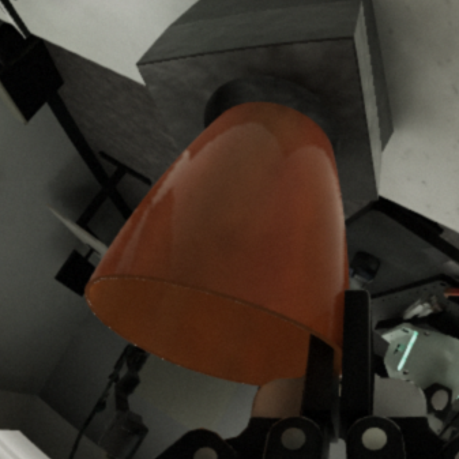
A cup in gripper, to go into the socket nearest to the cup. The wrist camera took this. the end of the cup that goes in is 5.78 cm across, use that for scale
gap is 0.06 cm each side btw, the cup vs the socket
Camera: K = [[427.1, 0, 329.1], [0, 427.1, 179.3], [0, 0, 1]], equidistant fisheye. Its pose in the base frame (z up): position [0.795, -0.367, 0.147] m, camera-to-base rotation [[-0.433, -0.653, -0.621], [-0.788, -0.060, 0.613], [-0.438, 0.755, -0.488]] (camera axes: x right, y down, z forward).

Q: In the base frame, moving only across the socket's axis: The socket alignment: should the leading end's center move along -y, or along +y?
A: +y
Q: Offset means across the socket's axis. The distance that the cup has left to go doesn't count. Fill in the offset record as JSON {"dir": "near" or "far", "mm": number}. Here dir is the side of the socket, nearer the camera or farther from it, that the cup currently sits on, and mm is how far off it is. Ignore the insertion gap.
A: {"dir": "near", "mm": 5.5}
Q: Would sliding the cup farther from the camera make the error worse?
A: No
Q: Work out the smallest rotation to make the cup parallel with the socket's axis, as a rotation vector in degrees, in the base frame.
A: [0, 0, 0]
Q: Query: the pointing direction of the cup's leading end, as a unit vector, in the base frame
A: [0.01, 0.34, -0.94]
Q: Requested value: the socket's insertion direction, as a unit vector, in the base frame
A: [0.00, 0.34, -0.94]
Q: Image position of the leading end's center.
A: (271, 150)
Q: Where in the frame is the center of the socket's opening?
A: (270, 134)
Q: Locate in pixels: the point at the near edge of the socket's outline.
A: (289, 81)
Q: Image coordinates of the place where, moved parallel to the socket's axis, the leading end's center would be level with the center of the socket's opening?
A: (279, 127)
